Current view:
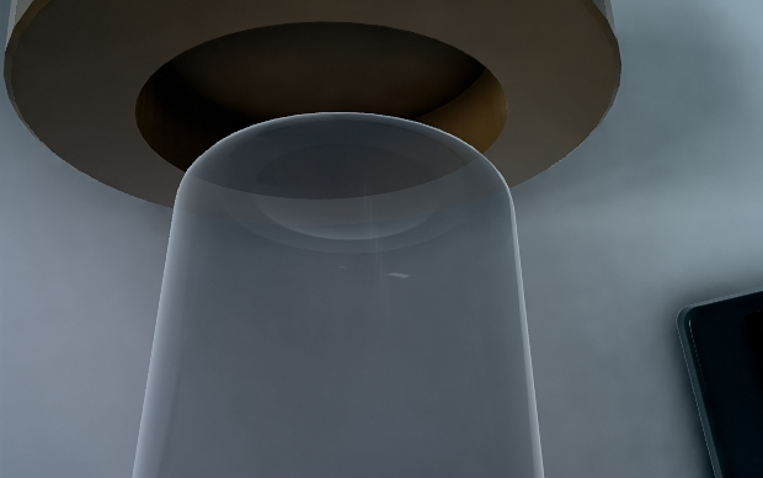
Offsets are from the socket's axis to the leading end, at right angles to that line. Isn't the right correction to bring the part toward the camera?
Yes
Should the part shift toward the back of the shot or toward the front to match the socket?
Toward the front
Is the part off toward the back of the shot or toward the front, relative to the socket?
Toward the back
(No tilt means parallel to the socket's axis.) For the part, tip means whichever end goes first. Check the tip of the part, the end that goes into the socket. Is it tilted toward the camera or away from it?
Away from it
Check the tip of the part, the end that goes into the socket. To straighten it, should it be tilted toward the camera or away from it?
Toward the camera
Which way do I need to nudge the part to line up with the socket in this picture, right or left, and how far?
Left, 3.3 mm
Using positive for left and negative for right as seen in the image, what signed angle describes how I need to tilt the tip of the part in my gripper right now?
3°
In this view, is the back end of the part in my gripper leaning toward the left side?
Yes
